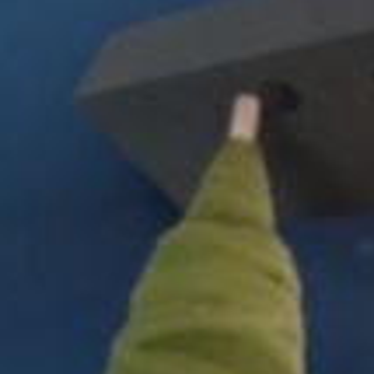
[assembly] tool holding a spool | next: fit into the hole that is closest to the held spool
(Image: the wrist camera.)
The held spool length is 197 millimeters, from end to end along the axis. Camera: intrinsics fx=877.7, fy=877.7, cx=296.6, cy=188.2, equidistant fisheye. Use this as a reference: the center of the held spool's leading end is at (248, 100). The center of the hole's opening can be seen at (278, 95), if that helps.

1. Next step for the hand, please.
Tilt the spool's tail end 12.5 degrees left, pivoting on its leading end. Move the spool 4.6 mm right and 3.5 mm towards the camera. Then slide it straight in.
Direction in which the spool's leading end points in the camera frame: [0.09, -0.85, 0.51]
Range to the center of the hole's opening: 15.6 cm
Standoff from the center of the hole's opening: 1.1 mm
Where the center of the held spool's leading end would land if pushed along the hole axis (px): (250, 96)
